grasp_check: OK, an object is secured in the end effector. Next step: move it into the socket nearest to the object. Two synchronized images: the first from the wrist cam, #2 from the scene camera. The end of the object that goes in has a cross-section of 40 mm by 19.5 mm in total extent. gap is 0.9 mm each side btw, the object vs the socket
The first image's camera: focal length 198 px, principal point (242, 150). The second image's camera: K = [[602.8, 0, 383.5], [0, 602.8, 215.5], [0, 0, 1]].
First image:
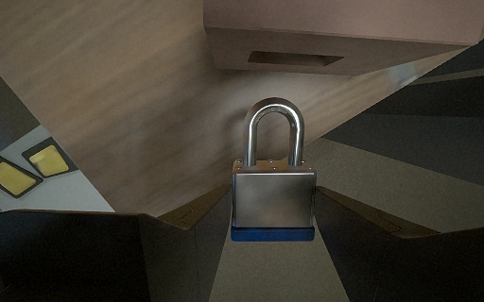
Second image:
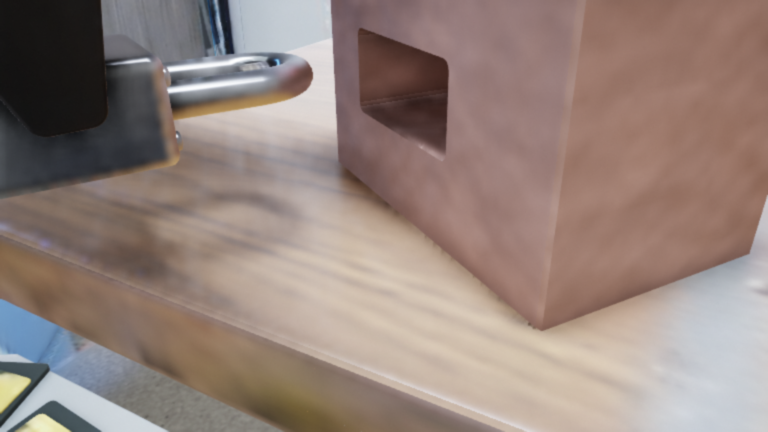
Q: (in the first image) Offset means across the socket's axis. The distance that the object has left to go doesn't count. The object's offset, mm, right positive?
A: -6.8 mm
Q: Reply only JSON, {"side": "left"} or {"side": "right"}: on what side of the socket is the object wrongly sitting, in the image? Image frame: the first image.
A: {"side": "left"}
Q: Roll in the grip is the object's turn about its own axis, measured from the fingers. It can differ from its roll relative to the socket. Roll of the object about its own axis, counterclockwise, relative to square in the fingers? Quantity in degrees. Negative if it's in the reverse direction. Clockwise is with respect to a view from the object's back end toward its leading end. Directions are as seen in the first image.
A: -4.0
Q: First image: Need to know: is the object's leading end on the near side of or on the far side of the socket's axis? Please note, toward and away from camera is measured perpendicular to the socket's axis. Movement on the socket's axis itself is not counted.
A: near side
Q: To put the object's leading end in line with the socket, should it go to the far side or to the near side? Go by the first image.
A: far side
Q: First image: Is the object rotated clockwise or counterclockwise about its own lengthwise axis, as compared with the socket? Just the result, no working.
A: counterclockwise
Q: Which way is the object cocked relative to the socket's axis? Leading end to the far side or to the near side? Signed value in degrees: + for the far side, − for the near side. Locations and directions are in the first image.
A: -0.8
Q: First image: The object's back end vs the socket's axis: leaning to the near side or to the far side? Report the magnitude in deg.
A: far side, 0.8 degrees
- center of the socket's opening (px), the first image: (292, 59)
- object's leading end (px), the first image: (274, 97)
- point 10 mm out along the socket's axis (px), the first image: (290, 81)
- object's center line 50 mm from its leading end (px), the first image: (271, 195)
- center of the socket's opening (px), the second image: (397, 89)
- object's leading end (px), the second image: (307, 69)
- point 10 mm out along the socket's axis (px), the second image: (357, 95)
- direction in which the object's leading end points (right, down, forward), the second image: [0.87, -0.24, 0.43]
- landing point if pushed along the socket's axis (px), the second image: (380, 59)
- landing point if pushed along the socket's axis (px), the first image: (277, 56)
